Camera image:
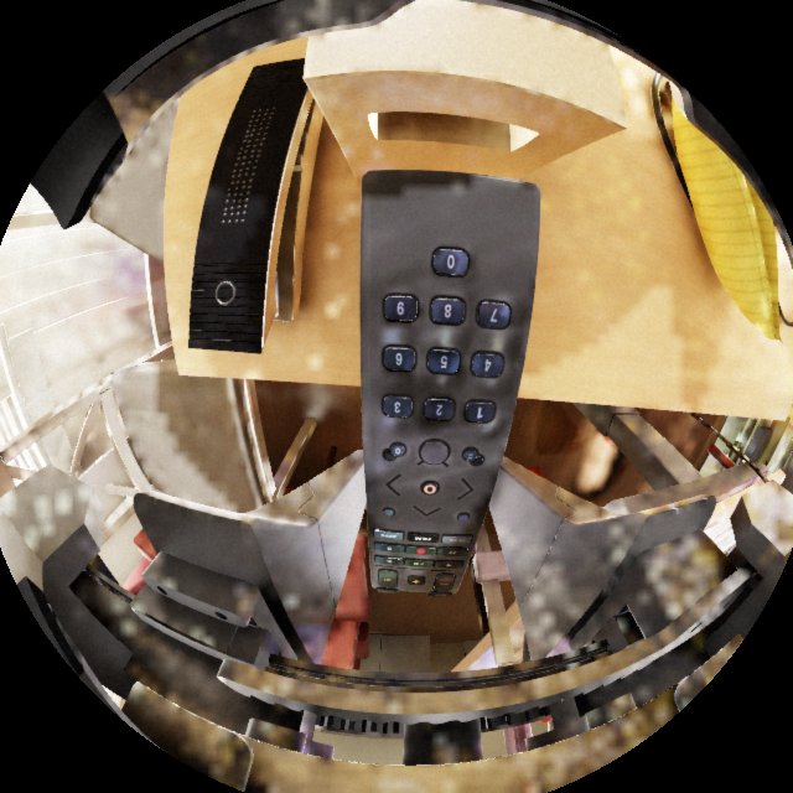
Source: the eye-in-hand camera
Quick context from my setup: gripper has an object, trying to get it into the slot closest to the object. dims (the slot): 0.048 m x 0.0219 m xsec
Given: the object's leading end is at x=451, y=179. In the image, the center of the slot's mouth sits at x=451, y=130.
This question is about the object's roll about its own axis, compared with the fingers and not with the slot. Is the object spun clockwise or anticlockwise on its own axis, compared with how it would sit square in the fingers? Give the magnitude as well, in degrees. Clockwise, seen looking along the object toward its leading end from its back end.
Anticlockwise, 4°
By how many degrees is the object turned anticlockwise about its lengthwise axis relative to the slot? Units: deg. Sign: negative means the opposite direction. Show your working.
Across its leading end, its midline runs from x=368, y=178 to x=530, y=191
Matched to the slot, that would run from x=367, y=176 to x=527, y=192
So it's rolled about 6° anticlockwise
Answer: 6
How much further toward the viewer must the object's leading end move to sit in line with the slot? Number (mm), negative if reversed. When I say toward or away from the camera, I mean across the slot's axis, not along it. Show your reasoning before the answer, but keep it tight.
Leading end at x=451, y=179, slot at x=451, y=130
Gap along the axis ≈ 20.1 mm
Pushed straight in, it lands at x=450, y=117
Its miss has a component of 12.8 px toward the viewer
Scale that way ≈ 1.39 px/mm
Offset = 12.8 / 1.39 = 9.2 mm
Answer: -9.2
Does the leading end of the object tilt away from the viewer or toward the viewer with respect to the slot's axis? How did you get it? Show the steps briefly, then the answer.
If it were straight, the object would be seen about 74° from end-on
It's seen about 72° from end-on
Its back end leans 74 - 72 = 2° toward the viewer, so its leading end points away from the viewer
Answer: Away
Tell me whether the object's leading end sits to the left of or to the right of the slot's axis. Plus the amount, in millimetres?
Left, 0.3 mm
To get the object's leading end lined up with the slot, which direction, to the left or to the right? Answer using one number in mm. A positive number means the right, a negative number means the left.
0.3
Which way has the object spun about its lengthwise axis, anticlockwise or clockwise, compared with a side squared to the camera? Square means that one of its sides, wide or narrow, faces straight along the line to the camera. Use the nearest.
Clockwise
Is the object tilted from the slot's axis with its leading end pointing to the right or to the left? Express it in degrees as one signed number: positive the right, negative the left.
1
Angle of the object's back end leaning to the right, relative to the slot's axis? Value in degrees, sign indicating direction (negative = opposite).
-1
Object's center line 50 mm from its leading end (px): x=442, y=356
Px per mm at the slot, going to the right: 3.4
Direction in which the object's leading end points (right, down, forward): [0.03, -0.90, -0.43]
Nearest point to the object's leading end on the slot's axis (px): x=452, y=187
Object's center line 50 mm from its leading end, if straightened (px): x=444, y=355
